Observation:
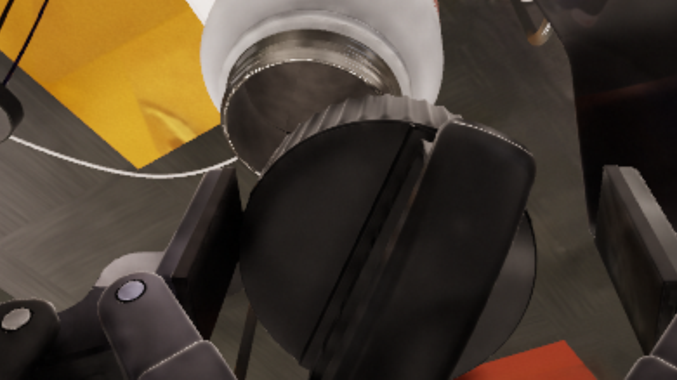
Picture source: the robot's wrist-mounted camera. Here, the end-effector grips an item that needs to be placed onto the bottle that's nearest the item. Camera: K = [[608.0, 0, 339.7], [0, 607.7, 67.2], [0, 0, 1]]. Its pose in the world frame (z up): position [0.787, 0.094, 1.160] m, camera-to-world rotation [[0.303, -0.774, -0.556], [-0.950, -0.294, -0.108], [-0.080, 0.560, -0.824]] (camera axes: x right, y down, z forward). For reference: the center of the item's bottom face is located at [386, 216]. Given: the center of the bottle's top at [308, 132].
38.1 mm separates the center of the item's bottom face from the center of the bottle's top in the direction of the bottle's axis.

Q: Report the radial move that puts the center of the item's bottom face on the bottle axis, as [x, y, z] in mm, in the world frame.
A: [-12.0, 22.9, 0.0]

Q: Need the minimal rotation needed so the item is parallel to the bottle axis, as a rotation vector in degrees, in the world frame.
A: [8, -20, 0]

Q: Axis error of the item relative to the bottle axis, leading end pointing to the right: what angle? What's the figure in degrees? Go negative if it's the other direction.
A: 3

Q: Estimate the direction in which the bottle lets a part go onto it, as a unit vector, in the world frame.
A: [0.00, 0.00, -1.00]

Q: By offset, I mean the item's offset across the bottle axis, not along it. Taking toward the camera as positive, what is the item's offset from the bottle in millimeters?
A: 6.4 mm

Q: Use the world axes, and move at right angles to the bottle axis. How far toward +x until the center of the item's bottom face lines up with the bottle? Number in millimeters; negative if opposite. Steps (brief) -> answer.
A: Move to the right ≈ -25.0 mm, along [0.23, -0.97, 0.00]
Move away from the viewer ≈ 6.4 mm, along [-0.97, -0.23, 0.00]
x: -25.0 × 0.23 + 6.4 × -0.97 = -12.0 mm
=> -12.0

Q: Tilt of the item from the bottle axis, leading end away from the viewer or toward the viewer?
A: away

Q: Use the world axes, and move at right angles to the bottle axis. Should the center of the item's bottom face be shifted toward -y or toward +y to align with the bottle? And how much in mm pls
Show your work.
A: Move to the right ≈ -25.0 mm, along [0.23, -0.97, 0.00]
Move away from the viewer ≈ 6.4 mm, along [-0.97, -0.23, 0.00]
y: -25.0 × -0.97 + 6.4 × -0.23 = 22.8 mm
=> +y, 22.8 mm
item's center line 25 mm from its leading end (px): [383, 267]
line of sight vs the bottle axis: 41°
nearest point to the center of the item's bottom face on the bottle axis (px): [291, 222]
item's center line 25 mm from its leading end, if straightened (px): [384, 299]
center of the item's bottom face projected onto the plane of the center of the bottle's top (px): [388, 125]
